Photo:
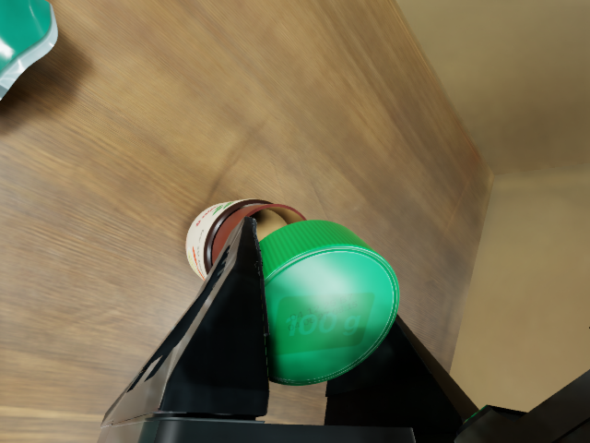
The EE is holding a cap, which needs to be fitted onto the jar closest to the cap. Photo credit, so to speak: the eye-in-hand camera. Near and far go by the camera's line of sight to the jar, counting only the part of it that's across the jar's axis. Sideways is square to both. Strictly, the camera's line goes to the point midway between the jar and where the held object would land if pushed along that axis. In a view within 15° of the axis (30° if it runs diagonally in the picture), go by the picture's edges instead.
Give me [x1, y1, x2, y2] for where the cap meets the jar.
[150, 160, 420, 430]
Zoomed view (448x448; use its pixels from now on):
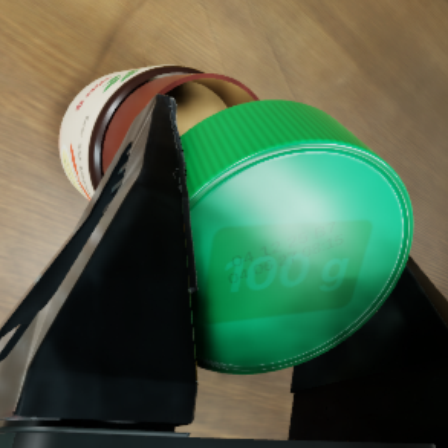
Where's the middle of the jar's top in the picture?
(209, 160)
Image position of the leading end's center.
(258, 210)
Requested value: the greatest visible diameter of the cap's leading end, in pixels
239
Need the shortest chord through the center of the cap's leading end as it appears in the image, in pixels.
189
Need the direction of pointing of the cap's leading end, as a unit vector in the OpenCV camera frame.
[-0.28, -0.35, 0.90]
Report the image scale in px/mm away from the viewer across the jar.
2.5
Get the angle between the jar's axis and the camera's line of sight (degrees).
32
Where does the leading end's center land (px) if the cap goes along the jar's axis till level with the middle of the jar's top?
(210, 191)
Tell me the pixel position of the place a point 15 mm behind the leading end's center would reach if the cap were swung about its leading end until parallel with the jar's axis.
(294, 224)
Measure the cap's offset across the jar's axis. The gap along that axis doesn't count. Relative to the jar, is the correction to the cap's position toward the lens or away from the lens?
Toward the lens
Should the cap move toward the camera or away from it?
toward
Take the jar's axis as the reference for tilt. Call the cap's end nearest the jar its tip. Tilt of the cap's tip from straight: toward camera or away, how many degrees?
Away, 9°
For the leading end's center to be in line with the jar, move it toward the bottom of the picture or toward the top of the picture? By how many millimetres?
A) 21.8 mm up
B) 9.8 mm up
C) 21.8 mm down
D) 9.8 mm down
B
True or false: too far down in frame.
True
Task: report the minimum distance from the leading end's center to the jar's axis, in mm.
10.6
